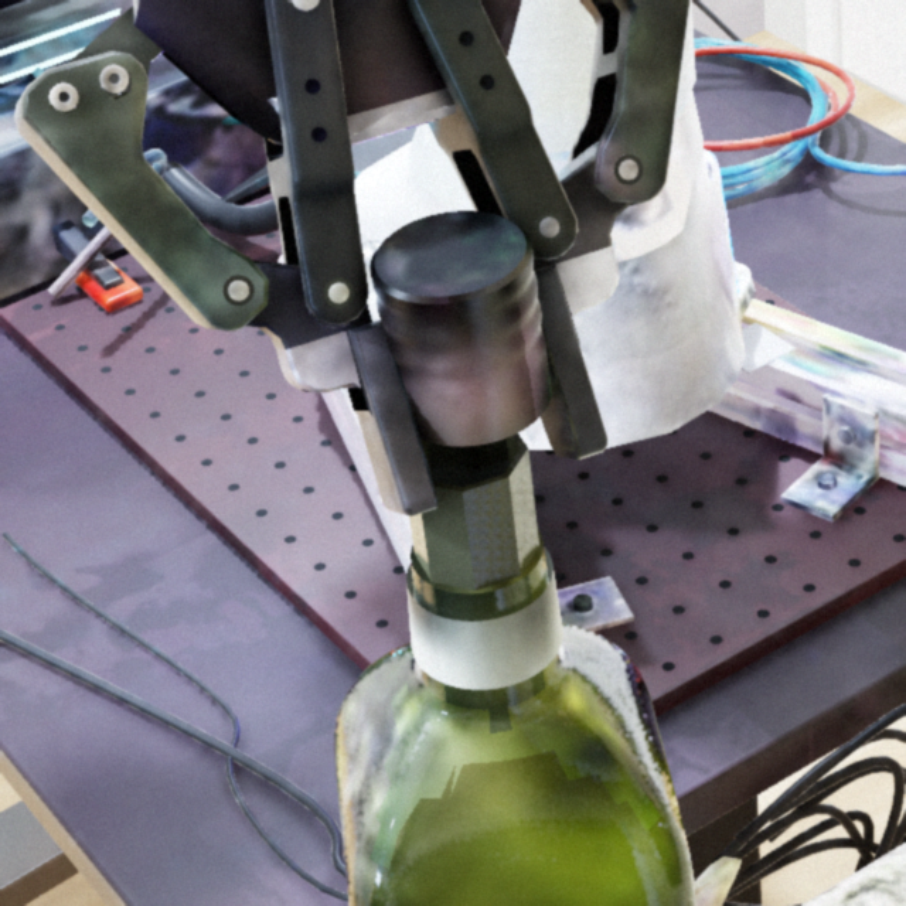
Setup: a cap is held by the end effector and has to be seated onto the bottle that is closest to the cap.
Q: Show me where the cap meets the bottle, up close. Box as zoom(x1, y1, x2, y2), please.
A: zoom(290, 180, 680, 570)
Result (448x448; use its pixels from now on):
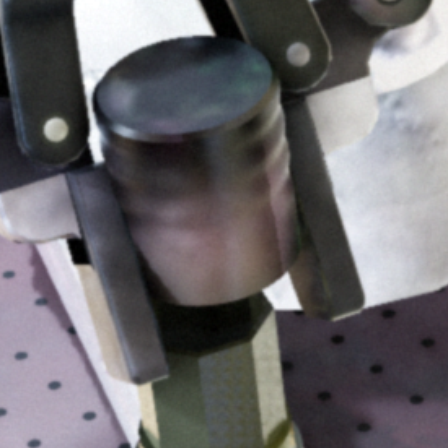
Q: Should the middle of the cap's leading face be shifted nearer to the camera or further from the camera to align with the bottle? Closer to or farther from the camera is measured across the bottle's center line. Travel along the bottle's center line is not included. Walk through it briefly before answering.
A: Leading end at [211, 250], bottle at [199, 312]
Gap along the axis ≈ 14.0 mm
Pushed straight on, it lands at [219, 315]
Its miss has a component of 5.0 px nearer to the camera
Scale that way ≈ 3.46 px/mm
Offset = 5.0 / 3.46 = 1.4 mm
=> further
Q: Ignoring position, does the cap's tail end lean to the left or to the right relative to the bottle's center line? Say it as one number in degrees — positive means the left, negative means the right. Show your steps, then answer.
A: Leading end at [211, 250]
30 mm back along its center line: [186, 105]
If it were straight, that would be at [192, 103]
The difference has a component of 6.0 px to the left
At about 6.09 px/mm, that's 6.0 / 6.09 = 1.0 mm
Its tail end leans asin(1.0 / 30) = 2° that way, so its leading end points to the right
=> 2
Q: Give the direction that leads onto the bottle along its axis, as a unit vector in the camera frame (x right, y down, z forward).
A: [0.11, 0.79, 0.60]
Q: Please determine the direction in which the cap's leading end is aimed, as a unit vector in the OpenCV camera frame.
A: [0.14, 0.78, 0.61]
